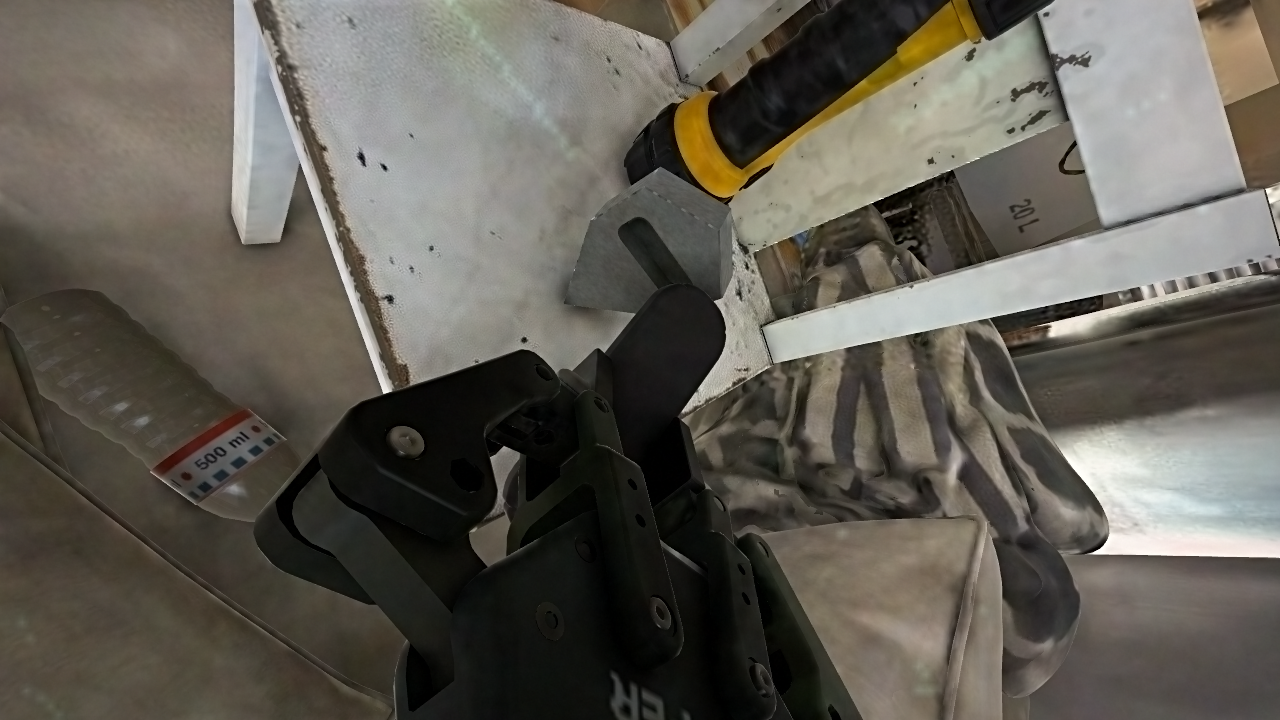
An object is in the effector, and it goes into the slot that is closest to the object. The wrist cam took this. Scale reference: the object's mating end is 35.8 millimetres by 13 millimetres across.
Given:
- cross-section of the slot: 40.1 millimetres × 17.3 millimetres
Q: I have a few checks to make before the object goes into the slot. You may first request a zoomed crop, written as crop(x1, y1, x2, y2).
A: crop(590, 200, 880, 490)
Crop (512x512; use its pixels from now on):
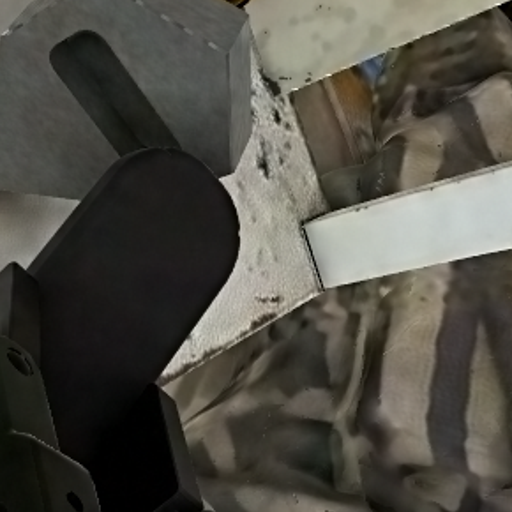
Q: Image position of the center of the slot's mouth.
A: (116, 106)
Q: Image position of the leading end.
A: (205, 175)
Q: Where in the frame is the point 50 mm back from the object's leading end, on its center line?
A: (79, 342)
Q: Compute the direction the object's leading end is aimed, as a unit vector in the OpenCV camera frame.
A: [0.59, -0.76, 0.27]
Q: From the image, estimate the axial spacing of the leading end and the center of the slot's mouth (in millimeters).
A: 6.2 mm
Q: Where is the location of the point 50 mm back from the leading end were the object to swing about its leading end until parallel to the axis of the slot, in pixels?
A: (129, 332)
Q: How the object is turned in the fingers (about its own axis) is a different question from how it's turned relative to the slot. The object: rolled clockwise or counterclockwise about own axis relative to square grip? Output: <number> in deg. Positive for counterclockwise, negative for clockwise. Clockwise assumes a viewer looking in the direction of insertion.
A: -3
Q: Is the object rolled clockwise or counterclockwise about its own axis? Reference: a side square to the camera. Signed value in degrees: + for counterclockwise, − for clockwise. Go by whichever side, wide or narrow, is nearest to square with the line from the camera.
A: -26
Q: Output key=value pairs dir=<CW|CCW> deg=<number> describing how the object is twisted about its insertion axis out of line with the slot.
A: dir=CCW deg=3
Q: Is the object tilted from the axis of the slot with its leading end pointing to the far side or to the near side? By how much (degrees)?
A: near side, 21°
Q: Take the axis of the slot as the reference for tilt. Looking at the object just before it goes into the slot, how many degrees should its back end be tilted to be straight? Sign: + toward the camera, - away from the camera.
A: +21°
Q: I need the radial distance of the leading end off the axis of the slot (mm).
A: 26.5 mm
